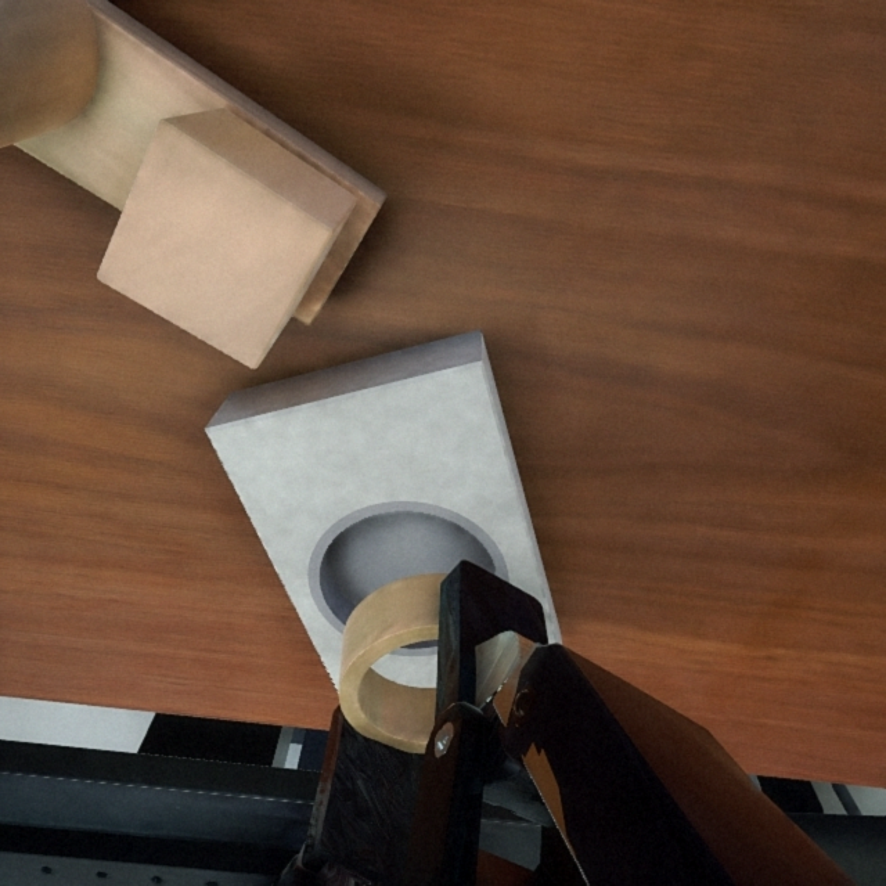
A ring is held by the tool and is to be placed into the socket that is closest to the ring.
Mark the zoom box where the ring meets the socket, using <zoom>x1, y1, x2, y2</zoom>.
<zoom>250, 430, 660, 840</zoom>
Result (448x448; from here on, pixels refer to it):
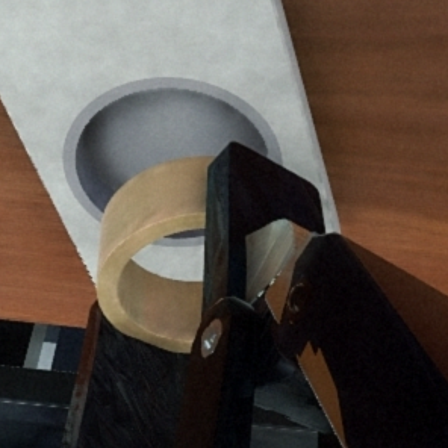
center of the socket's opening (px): (172, 168)
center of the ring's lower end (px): (199, 227)
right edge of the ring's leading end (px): (295, 227)
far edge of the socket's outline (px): (167, 238)
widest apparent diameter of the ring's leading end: 196 px
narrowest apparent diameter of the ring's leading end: 136 px
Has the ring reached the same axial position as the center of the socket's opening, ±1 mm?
no
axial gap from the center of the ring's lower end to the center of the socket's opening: 18.6 mm
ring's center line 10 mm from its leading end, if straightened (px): (196, 265)
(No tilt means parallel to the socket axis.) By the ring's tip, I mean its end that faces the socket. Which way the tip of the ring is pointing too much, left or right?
It points too much to the left.
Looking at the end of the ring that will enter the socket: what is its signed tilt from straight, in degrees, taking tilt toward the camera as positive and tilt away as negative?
1.9°
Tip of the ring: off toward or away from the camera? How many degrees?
Toward, 1.9°
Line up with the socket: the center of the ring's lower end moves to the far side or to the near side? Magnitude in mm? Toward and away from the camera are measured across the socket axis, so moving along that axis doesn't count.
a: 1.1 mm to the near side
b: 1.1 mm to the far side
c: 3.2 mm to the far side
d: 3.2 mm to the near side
b
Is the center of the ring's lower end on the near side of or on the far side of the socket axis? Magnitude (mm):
1.1 mm to the near side
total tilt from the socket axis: 6.4°
